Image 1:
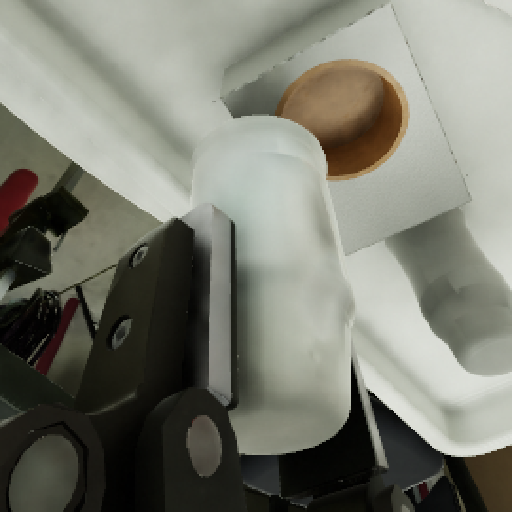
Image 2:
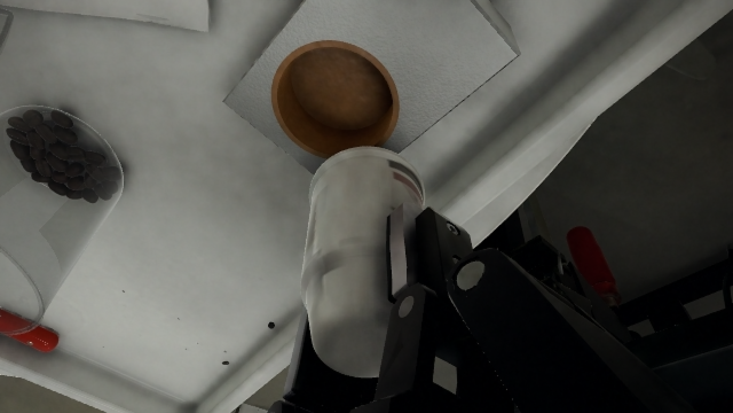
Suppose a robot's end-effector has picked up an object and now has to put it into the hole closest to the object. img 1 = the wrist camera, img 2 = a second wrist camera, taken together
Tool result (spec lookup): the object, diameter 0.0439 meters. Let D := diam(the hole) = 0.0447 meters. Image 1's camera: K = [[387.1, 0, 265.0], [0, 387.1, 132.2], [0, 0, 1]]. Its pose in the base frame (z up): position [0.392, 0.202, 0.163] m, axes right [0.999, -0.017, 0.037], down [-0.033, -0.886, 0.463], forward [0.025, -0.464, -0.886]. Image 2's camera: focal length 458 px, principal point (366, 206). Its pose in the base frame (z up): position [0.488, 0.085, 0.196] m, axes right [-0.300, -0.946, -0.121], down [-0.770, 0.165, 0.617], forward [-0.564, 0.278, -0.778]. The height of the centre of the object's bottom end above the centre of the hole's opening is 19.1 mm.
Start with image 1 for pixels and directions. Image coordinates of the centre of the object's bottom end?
(258, 170)
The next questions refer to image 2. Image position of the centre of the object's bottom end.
(367, 196)
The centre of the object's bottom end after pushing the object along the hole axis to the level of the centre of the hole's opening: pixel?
(372, 168)
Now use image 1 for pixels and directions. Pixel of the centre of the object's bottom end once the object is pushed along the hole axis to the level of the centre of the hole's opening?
(257, 141)
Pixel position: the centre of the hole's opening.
(341, 125)
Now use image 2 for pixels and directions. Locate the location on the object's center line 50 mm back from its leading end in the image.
(366, 291)
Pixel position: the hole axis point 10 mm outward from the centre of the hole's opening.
(329, 117)
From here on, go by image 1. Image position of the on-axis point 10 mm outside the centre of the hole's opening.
(347, 138)
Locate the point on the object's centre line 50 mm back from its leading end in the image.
(266, 318)
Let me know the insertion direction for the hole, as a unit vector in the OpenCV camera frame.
[-0.04, -0.46, 0.89]
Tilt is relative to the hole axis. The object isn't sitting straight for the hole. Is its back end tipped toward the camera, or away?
Away
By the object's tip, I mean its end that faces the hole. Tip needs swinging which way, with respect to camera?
Away from the camera.
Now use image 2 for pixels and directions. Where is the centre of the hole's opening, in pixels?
(334, 105)
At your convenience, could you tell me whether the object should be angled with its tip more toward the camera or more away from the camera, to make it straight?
Toward
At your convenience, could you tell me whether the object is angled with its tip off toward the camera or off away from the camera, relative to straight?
Away
